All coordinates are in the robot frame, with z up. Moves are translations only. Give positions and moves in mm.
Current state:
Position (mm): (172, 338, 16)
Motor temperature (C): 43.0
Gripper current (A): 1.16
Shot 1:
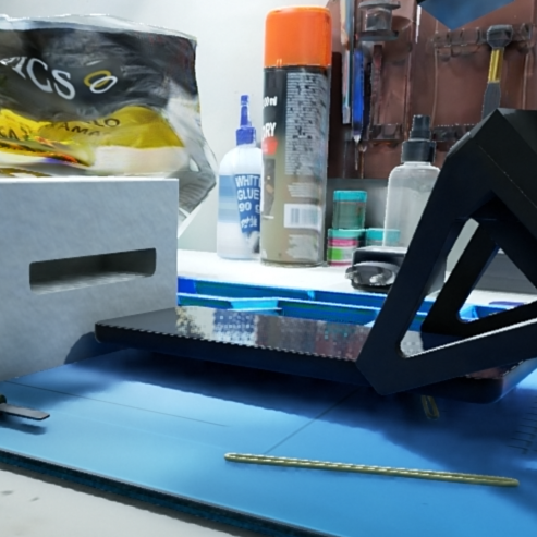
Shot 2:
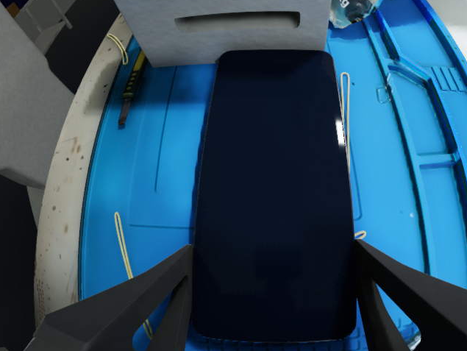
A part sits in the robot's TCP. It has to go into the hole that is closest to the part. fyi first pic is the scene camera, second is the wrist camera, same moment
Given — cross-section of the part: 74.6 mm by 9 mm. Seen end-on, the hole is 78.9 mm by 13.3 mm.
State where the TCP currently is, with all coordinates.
(172, 338, 16)
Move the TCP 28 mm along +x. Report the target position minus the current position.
(28, 0, 0)
